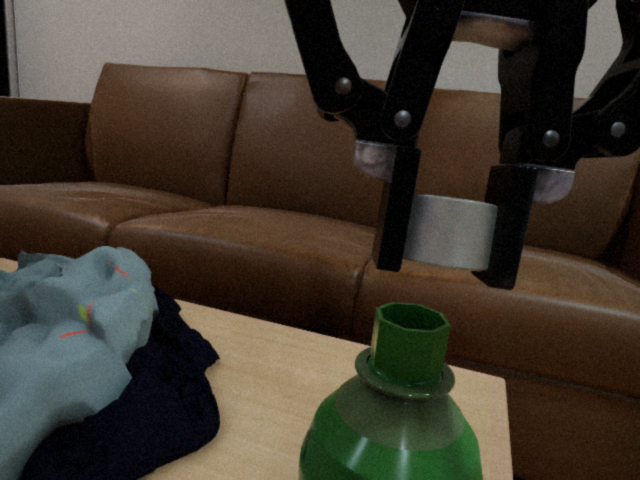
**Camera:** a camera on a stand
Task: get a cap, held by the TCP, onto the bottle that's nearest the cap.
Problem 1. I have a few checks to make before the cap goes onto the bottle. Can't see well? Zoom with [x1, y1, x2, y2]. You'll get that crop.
[310, 150, 530, 370]
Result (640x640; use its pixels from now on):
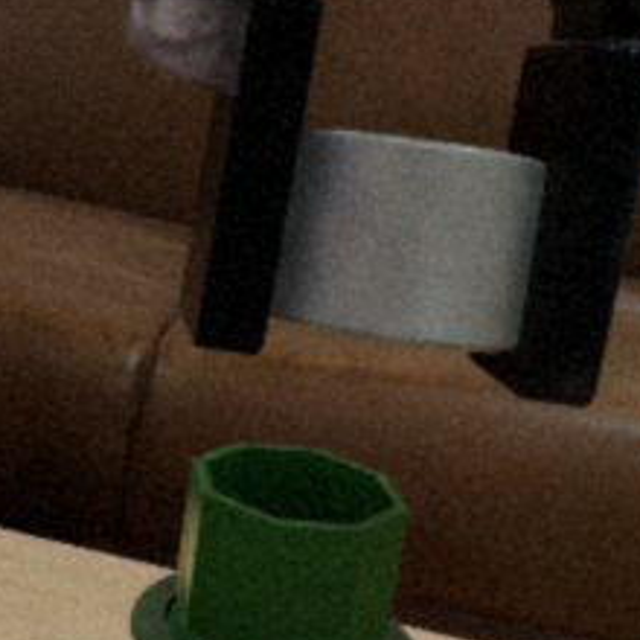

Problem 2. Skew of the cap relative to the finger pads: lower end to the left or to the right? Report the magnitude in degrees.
0 deg

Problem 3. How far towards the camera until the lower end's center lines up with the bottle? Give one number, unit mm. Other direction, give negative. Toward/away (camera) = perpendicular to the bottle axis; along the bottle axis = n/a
3.2

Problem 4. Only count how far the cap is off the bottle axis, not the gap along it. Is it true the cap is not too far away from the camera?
No

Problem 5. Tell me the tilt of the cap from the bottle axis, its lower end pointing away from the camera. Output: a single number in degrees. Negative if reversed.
-11

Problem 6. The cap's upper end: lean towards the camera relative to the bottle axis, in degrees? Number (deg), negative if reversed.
-11
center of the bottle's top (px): (297,483)
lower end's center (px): (375,328)
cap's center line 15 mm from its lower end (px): (397,194)
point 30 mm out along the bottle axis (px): (336,227)
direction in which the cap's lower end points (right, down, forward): [-0.14, 0.99, 0.07]
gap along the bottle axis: 18.7 mm
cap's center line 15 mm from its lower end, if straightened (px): (397,196)
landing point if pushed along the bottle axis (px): (350,482)
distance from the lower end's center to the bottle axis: 6.6 mm
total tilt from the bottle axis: 11 deg
